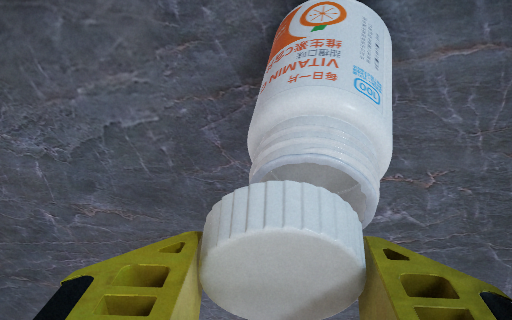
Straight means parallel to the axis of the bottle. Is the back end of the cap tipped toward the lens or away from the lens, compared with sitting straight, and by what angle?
Toward the lens, 1.7°

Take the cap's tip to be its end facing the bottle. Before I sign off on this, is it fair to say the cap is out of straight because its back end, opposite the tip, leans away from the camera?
No

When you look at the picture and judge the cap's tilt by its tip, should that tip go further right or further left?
The tip should go further right.

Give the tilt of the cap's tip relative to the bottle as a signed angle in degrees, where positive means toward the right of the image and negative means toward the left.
-7.2°

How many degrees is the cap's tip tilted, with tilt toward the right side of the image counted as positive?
-7.2°

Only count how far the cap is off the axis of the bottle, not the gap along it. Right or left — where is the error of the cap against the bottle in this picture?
Left

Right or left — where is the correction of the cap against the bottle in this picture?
Right

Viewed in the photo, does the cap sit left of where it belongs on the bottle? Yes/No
Yes

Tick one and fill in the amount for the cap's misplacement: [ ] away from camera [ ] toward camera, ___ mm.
Away from camera, 1.9 mm

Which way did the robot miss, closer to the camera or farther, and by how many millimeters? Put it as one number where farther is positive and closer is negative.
+1.9 mm
